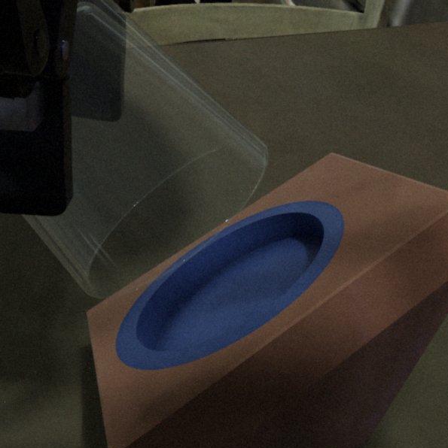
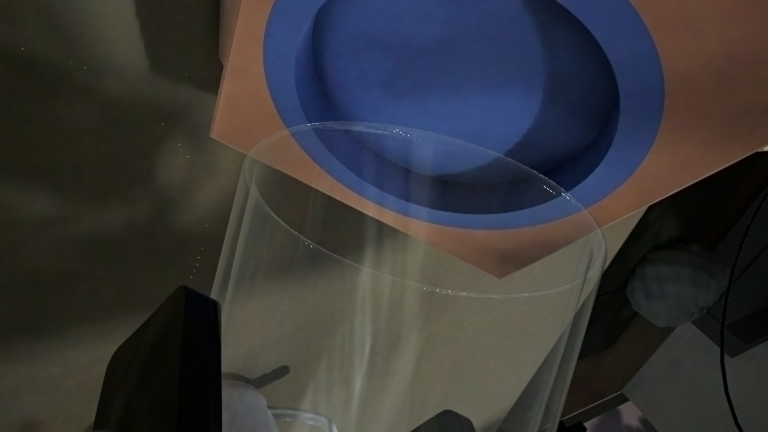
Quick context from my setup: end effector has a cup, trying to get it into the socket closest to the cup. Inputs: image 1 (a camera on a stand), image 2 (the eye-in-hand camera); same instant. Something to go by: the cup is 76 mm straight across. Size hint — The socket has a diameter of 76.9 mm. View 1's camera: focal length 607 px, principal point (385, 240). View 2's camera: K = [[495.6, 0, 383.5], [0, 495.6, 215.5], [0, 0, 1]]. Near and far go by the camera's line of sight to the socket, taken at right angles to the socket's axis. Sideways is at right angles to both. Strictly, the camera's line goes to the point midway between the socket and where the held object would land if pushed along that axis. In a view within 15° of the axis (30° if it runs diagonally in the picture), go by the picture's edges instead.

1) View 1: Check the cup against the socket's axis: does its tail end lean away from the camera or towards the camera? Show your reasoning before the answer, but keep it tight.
Leading end at (176, 212)
30 mm back along its center line: (112, 144)
If it were straight, that would be at (122, 136)
The difference has a component of 1.0 px towards the camera
At about 0.48 px/mm, that's 1.0 / 0.48 = 2.1 mm
Its tail end leans asin(2.1 / 30) = 4° that way, so its leading end points away from the camera
=> Towards
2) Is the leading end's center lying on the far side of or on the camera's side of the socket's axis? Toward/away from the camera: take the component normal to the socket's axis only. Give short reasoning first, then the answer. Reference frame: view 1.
View 1: leading end at (176, 212), socket at (230, 274)
View 2: leading end at (414, 230), socket at (444, 119)
Let g be the gap along the axis, d the offset away from view 1's camera, and s the offset to the right in view 1
s ≈ -3.0 mm
In view 1 it looks 27.4 mm out along the axis: 0.92 g + 0.39 d = 27.4
In view 2 it looks 0.6 mm across the axis (right is positive): -0.94 d + 0.35 s = 0.6
Solving: g = 30.5 mm, d = -1.8 mm
=> Camera's side
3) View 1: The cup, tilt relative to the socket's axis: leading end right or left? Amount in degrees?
7° right
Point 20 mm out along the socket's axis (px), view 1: (200, 231)
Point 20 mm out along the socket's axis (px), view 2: (425, 183)
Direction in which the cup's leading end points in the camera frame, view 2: [0.26, -0.88, 0.40]
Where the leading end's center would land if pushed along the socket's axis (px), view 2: (444, 129)
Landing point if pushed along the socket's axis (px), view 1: (224, 280)
